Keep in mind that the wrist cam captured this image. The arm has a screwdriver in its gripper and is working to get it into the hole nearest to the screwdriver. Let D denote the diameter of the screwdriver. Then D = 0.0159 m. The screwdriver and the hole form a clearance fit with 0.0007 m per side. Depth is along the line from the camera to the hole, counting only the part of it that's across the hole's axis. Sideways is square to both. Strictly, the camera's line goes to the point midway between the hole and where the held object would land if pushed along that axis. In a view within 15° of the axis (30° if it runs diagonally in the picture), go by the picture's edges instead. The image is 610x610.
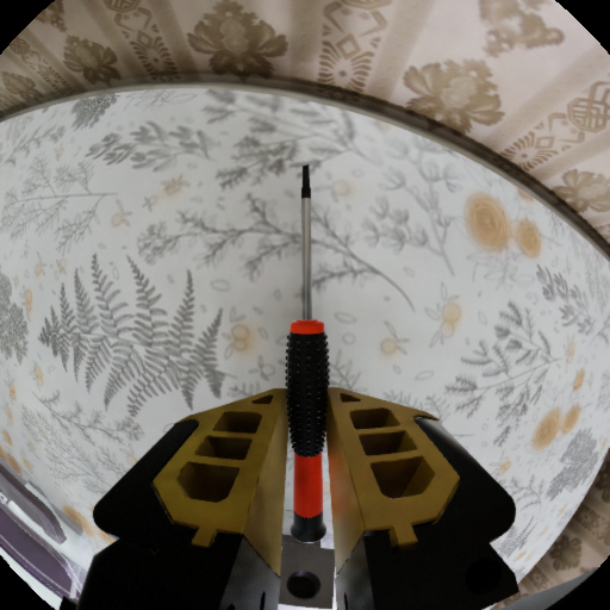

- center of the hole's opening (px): (303, 584)
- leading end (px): (308, 531)
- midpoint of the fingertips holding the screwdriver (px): (307, 398)
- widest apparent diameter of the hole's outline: 34 px
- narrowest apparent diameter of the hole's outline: 28 px
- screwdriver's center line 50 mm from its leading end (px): (307, 445)
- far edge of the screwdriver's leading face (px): (315, 520)
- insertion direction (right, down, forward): [-0.18, 0.95, 0.27]
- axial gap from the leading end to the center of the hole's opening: 36.5 mm
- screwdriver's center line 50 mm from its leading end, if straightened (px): (336, 465)
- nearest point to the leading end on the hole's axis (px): (319, 564)
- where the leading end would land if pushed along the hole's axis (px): (295, 557)
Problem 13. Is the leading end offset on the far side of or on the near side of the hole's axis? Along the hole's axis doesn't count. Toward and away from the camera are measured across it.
far side
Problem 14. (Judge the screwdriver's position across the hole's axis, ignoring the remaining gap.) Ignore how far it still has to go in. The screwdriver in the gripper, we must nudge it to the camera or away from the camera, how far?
To the camera, 13.3 mm.
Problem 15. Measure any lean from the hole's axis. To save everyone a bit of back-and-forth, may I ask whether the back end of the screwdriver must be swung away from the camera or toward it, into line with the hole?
Toward
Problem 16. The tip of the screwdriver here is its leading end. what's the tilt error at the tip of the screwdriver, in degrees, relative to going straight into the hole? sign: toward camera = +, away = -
+6°
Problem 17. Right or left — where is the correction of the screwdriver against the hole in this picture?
Right
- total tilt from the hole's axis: 16°
